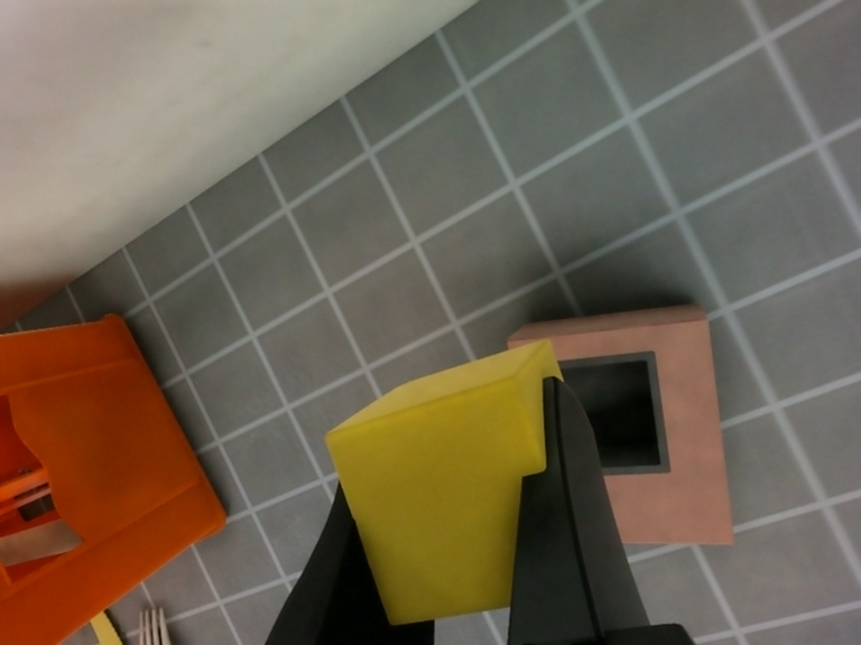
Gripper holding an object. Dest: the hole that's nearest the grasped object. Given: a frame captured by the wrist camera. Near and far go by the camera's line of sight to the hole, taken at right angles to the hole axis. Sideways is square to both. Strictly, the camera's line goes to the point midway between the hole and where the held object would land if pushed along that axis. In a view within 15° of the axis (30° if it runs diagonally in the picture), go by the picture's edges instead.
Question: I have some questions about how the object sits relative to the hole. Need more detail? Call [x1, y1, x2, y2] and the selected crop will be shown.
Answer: [380, 210, 790, 620]
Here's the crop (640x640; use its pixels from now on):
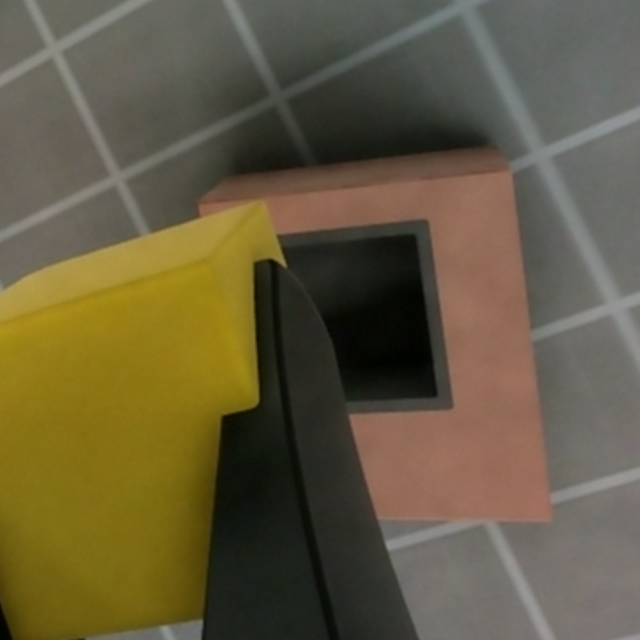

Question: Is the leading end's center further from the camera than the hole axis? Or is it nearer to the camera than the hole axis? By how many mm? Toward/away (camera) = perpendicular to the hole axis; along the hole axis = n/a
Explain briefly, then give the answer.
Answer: Leading end at (184,356), hole at (339,322)
Gap along the axis ≈ 81.4 mm
Pushed straight in, it lands at (272,232)
Its miss has a component of 55.1 px nearer to the camera
Scale that way ≈ 4.48 px/mm
Offset = 55.1 / 4.48 = 12.3 mm
Answer: 12.3 mm nearer

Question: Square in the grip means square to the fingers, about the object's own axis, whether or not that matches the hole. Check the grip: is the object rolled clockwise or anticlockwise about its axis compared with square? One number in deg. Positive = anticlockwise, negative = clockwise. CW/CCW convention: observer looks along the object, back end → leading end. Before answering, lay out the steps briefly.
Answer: Across its leading end, its midline runs from (142,234) to (226,477)
Square in the fingers, that would run from (141,235) to (227,477)
So it's rolled about 0°
Answer: 0

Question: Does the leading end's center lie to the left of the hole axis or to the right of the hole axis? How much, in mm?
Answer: 20.3 mm left

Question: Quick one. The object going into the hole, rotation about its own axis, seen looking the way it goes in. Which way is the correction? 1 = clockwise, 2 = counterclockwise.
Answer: 1

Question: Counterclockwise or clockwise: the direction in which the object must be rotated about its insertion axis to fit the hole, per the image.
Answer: clockwise

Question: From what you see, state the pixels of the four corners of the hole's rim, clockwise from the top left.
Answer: (245,248), (416,233), (438,399), (268,404)

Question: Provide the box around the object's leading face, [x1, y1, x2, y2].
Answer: [31, 197, 352, 499]

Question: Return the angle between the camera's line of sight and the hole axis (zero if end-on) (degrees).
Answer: 18

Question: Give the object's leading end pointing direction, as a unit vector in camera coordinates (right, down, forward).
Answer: [0.35, -0.15, 0.93]

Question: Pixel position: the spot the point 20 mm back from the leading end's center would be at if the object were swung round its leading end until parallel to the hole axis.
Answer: (143,414)
